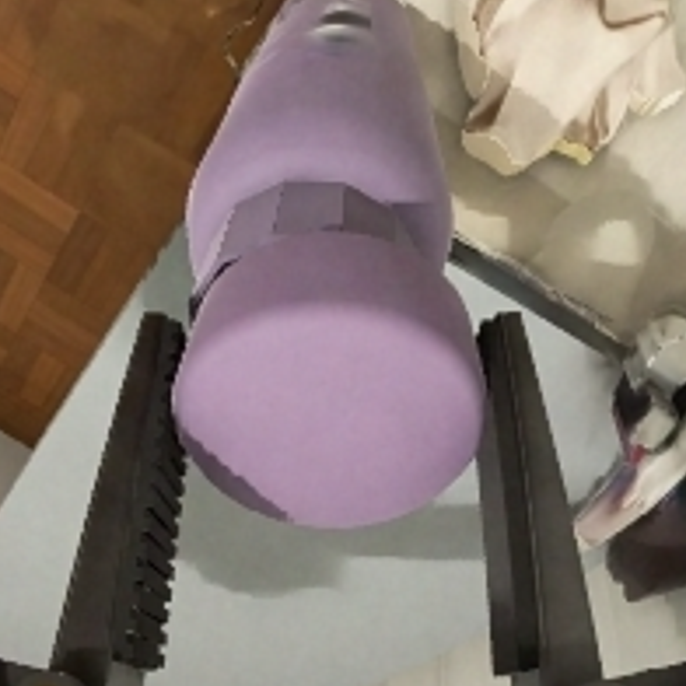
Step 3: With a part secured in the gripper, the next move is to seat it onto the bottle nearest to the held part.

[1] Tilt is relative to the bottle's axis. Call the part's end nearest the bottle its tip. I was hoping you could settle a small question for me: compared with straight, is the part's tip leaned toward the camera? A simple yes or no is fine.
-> No
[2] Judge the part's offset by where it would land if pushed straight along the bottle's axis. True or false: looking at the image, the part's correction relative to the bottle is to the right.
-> False
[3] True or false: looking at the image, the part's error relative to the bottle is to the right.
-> True
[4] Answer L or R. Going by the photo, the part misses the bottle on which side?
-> R
